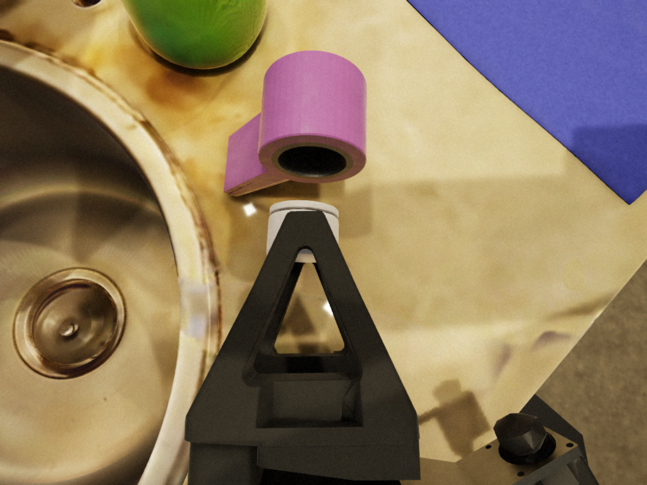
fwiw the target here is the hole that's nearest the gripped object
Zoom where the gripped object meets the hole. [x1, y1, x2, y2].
[200, 90, 410, 300]
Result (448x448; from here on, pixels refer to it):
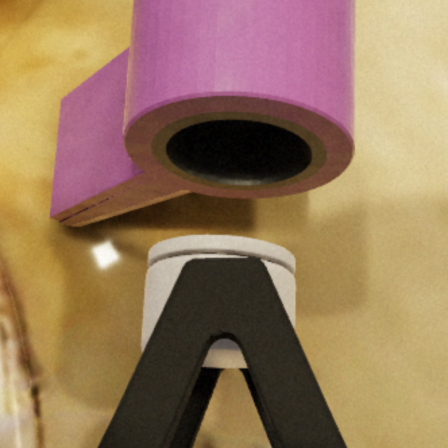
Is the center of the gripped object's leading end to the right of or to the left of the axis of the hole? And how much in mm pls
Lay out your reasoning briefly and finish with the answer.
Leading end at (222, 257), hole at (239, 155)
Gap along the axis ≈ 23.4 mm
Pushed straight in, it lands at (226, 153)
Its miss has a component of 12.5 px to the left
Scale that way ≈ 4.62 px/mm
Offset = 12.5 / 4.62 = 2.7 mm
Answer: 2.7 mm left
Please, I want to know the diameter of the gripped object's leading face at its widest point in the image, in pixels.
147
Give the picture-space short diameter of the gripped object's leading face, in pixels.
43
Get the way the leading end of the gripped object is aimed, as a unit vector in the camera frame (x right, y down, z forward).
[0.03, -0.98, 0.19]
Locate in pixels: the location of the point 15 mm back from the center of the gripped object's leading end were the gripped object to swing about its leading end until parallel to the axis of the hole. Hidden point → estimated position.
(219, 328)
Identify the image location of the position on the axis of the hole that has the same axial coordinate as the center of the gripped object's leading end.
(235, 259)
